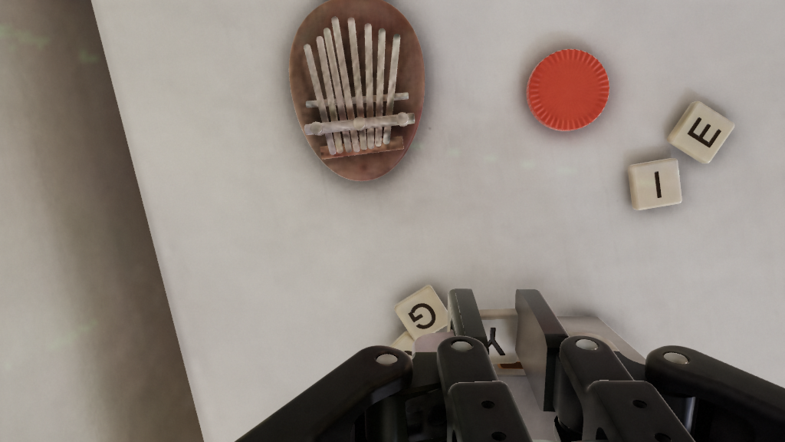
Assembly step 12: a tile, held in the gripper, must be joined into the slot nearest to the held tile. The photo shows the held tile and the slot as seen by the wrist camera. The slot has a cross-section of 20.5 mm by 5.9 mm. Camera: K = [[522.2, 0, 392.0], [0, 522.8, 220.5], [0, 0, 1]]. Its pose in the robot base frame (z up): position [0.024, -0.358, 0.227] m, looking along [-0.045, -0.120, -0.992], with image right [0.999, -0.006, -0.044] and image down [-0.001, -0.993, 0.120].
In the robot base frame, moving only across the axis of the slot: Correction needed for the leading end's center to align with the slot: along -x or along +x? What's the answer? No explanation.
+x
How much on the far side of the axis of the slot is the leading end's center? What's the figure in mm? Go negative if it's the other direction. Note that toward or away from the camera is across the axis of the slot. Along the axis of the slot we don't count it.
-4
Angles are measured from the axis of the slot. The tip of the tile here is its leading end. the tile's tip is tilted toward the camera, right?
no
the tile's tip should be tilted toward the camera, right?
yes
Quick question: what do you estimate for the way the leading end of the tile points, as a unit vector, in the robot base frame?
[-0.01, -0.96, -0.27]
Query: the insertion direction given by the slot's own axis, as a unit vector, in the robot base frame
[0.00, -1.00, 0.00]
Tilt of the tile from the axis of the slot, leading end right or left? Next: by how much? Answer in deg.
3.2 degrees left
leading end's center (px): (488, 361)
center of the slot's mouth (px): (531, 365)
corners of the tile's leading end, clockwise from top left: (458, 358), (514, 355), (518, 364), (461, 366)
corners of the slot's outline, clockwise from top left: (499, 361), (559, 362), (564, 369), (501, 368)
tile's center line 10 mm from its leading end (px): (490, 336)
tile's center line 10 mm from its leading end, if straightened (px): (488, 332)
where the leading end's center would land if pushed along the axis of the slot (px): (488, 365)
